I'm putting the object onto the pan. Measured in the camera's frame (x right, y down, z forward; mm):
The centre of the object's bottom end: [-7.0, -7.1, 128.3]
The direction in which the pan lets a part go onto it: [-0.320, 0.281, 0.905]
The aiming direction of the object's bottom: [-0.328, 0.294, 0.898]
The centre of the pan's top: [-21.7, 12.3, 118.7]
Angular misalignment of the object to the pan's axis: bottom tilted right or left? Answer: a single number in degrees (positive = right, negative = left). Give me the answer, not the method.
-1
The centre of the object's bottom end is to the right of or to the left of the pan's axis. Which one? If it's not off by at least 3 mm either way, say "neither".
right
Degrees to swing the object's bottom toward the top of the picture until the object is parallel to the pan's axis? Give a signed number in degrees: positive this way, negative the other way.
1
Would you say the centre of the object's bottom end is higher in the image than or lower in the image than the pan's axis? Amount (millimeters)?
higher, 21.4 mm
